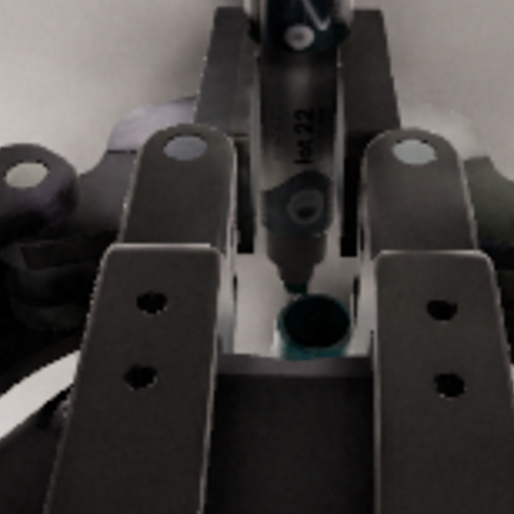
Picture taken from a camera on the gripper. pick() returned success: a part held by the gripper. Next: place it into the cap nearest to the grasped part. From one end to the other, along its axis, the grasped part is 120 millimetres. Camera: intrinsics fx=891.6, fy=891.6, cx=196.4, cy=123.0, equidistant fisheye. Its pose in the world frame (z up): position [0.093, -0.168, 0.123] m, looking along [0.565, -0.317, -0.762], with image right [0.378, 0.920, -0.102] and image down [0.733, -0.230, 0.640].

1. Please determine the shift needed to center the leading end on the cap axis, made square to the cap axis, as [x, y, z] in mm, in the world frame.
[1.2, 3.6, 1.9]

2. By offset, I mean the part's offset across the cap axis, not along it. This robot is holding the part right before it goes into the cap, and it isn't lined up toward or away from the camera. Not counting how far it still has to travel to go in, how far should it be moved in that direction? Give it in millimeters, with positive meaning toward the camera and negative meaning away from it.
+2 mm

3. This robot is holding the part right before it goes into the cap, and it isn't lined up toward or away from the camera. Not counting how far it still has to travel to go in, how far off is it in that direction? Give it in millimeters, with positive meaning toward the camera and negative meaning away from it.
-2 mm

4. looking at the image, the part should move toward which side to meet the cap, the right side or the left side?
the right side

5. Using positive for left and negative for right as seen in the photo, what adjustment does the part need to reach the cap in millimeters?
-4 mm

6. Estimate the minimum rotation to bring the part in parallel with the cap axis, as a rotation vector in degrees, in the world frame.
[0, -1, -1]

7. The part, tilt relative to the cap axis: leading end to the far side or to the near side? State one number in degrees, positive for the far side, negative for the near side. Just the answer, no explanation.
+1.0

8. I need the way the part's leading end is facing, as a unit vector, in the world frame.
[0.95, -0.32, 0.01]

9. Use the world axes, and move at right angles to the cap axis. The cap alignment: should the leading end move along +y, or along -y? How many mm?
4 mm +y

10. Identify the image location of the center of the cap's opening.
[316, 322]

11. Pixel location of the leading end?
[299, 290]

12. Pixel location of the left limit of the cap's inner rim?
[283, 320]

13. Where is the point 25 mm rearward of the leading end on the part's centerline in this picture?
[301, 202]

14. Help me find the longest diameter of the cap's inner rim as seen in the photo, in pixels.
66

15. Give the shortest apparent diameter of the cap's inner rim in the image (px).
51

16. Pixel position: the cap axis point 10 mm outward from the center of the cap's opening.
[318, 290]

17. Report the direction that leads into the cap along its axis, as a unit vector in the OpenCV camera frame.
[0.05, 0.78, 0.62]

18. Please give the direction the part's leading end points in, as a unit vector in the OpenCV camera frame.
[0.06, 0.77, 0.63]

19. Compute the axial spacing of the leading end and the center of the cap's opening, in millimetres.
8

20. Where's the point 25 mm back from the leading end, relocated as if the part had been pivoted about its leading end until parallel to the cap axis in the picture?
[302, 200]

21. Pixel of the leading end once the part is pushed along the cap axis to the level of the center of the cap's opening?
[298, 314]
